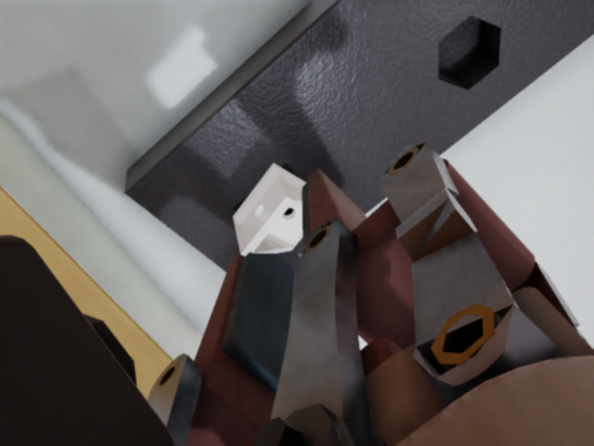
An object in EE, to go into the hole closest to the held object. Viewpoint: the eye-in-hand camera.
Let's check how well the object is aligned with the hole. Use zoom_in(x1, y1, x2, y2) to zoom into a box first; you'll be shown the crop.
zoom_in(190, 100, 370, 280)
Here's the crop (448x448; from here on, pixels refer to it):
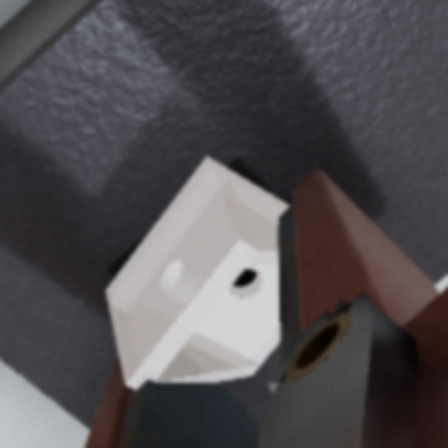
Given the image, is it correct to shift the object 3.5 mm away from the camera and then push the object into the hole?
No. Twist the object 13° clockwise, as seen from its rear end. Then make that move, and push it straight in.
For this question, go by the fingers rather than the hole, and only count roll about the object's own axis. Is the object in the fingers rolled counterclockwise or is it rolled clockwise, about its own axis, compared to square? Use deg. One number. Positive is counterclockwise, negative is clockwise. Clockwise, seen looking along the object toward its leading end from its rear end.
9
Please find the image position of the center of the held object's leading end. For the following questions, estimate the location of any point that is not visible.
[228, 265]
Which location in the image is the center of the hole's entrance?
[229, 269]
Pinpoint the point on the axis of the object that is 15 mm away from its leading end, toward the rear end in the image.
[253, 333]
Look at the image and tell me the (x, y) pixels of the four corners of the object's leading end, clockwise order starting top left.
[206, 156], [348, 241], [247, 364], [105, 290]
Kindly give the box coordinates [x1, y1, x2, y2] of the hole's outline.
[105, 156, 348, 372]
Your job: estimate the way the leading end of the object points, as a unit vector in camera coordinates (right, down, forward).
[-0.21, -0.53, 0.82]
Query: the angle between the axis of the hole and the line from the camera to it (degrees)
33°
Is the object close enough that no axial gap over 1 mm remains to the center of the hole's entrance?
no
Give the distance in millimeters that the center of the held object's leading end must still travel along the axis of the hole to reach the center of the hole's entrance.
4.5 mm
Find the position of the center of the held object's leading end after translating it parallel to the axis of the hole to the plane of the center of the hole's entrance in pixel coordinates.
[221, 247]
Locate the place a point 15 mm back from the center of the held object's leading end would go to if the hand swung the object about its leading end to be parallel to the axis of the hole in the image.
[252, 333]
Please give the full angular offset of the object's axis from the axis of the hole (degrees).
0°
